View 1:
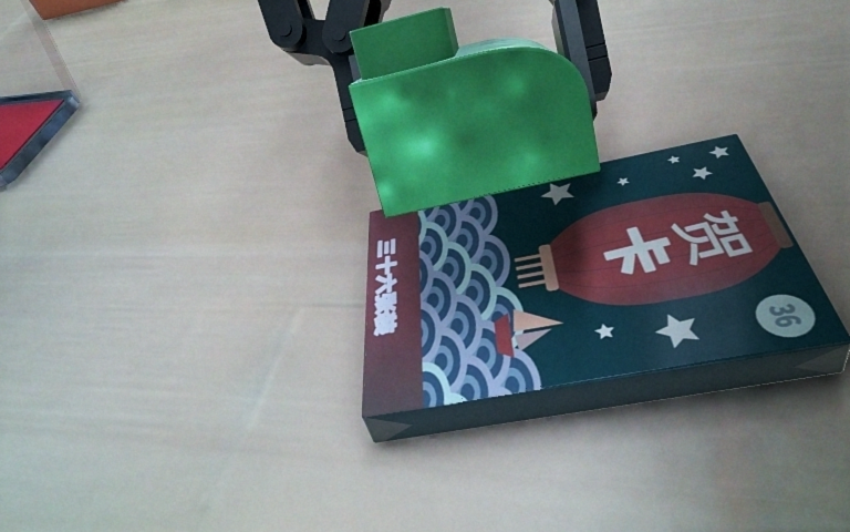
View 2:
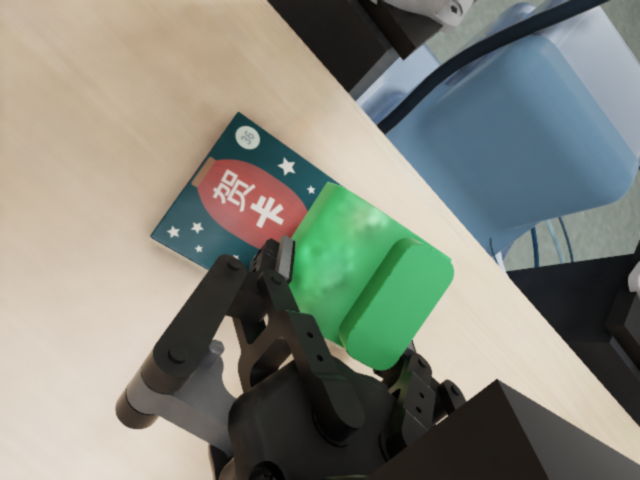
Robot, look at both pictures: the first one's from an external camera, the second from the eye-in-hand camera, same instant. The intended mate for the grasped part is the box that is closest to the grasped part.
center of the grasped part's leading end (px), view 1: (488, 170)
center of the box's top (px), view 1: (564, 263)
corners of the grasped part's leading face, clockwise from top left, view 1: (406, 170), (571, 132), (601, 171), (384, 219)
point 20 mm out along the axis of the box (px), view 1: (558, 223)
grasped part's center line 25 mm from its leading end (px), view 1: (471, 94)
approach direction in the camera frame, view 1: [0.25, 0.64, 0.72]
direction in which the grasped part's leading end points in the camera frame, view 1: [0.24, 0.91, 0.34]
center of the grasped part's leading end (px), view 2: (342, 260)
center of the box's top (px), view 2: (300, 234)
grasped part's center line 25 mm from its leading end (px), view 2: (355, 273)
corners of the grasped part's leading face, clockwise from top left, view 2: (327, 181), (417, 241), (356, 332), (263, 280)
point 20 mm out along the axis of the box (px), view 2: (313, 227)
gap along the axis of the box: 36 mm
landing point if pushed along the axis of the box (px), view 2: (315, 268)
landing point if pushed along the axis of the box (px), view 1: (506, 244)
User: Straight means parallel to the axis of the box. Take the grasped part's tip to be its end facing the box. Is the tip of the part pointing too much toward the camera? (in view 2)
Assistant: No
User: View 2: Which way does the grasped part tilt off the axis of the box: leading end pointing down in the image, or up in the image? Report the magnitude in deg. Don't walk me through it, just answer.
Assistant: 16.4 deg up
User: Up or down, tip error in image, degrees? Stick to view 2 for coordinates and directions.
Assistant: Up 16.4°
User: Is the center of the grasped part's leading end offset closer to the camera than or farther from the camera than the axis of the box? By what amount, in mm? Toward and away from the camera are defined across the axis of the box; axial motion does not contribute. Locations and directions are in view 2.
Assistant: 1 mm farther
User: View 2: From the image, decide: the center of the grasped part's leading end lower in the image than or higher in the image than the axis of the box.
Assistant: lower
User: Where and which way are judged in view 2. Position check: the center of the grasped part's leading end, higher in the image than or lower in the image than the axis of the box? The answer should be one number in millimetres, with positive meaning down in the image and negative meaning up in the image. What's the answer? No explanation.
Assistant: +24
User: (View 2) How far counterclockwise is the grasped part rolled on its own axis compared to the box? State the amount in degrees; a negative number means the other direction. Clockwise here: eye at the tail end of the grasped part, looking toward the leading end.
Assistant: +1.1
